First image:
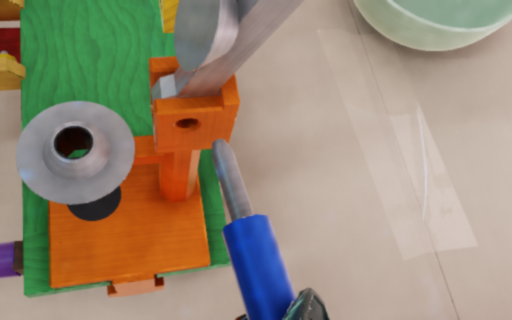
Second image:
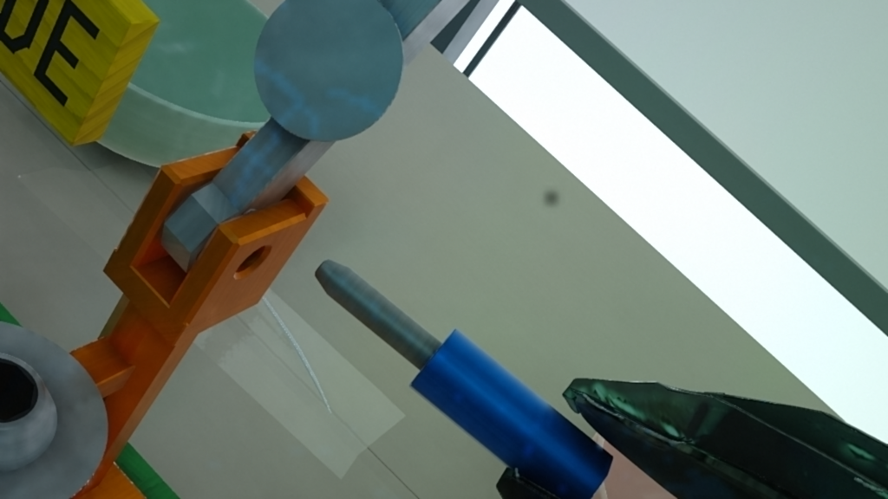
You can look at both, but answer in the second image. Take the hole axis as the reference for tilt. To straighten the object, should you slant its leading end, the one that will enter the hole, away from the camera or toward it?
away

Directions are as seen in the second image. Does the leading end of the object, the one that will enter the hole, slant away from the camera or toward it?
toward

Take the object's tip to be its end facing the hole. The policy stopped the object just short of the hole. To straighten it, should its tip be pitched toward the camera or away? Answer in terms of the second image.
Its tip should be pitched away from the camera.

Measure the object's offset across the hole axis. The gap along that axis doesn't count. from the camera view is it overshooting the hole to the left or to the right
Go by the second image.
to the right

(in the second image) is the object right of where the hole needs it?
yes

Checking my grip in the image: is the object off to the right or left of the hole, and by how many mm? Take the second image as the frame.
Right, 8 mm

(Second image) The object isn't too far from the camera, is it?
Yes, it is.

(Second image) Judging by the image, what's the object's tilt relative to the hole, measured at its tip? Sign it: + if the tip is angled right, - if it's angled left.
-7°

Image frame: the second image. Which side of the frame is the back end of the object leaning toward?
Right
